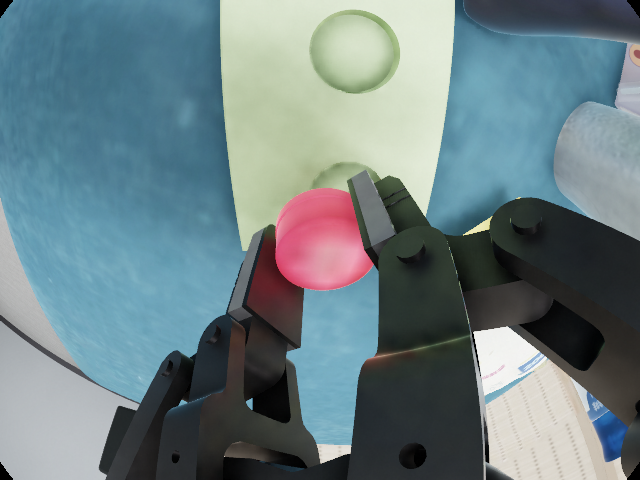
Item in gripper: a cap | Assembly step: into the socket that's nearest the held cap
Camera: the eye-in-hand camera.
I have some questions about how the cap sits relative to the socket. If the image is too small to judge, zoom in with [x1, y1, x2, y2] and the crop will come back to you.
[200, 120, 390, 310]
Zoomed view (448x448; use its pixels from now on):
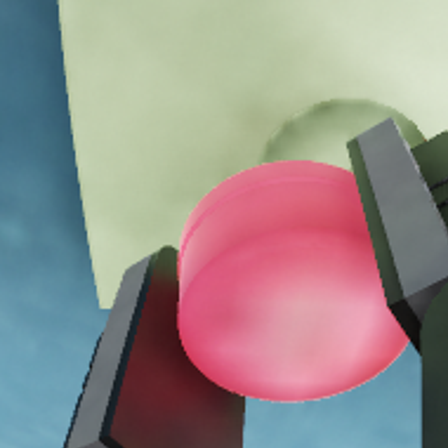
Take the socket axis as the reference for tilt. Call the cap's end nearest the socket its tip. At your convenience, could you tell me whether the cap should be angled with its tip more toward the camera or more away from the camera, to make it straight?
Away
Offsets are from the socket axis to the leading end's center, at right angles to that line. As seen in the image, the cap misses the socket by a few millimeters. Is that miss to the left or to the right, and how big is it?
To the left, 10.1 mm
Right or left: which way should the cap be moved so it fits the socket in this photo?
right
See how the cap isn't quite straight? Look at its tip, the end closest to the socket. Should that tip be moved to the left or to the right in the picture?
Right
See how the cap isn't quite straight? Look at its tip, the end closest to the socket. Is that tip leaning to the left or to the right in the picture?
Left
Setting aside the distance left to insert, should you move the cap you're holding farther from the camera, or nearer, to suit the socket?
Farther
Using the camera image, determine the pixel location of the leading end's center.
x=290, y=253
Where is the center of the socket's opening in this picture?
x=347, y=185
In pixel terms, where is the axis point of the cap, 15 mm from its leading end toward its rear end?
x=301, y=333
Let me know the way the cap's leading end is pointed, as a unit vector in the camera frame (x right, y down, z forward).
[-0.08, -0.67, 0.74]
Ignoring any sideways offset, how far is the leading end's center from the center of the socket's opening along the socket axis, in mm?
26.3 mm
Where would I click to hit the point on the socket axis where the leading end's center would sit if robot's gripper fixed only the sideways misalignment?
x=365, y=267
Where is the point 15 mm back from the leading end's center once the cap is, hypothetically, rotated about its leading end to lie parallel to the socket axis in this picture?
x=292, y=321
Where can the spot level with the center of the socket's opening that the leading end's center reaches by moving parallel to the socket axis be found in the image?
x=287, y=173
